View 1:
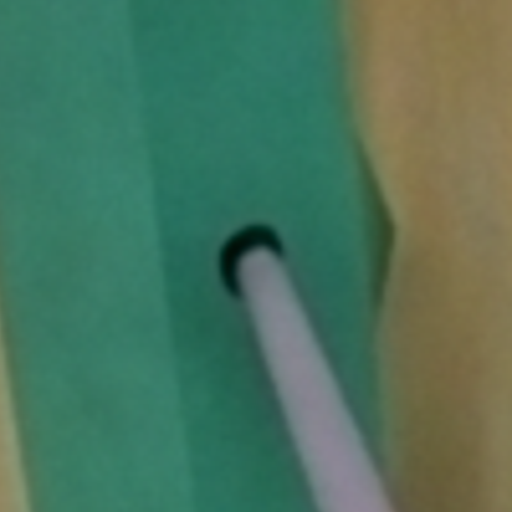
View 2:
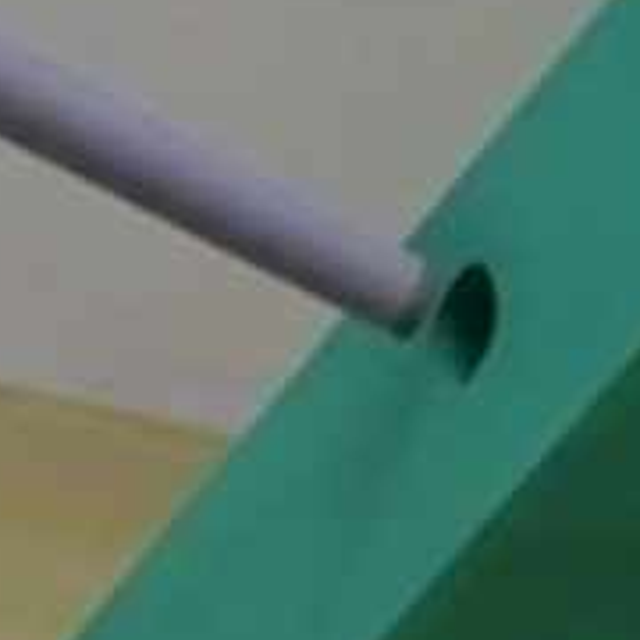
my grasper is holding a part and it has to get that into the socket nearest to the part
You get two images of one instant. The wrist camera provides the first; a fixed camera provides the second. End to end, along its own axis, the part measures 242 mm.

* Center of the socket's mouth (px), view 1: (251, 261)
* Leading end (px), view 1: (258, 267)
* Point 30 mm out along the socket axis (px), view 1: (443, 358)
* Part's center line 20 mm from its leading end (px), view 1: (299, 371)
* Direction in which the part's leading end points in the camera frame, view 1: [-0.14, -0.56, 0.82]
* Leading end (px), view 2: (425, 307)
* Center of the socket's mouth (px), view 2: (462, 329)
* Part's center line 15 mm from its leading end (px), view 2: (153, 165)
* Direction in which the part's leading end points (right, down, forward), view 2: [0.89, 0.46, 0.04]
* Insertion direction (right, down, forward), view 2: [0.90, 0.24, 0.35]
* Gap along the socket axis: 2.1 mm
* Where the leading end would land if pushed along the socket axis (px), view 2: (463, 318)
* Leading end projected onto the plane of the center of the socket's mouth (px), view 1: (245, 261)
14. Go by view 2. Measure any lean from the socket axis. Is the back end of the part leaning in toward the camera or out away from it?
away
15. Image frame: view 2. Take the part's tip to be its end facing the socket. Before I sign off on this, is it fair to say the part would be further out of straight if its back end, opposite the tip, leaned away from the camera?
Yes
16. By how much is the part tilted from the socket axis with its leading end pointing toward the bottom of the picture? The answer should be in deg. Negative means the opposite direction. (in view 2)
12
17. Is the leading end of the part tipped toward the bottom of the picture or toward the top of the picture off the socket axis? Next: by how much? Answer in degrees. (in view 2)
Down, 12 degrees
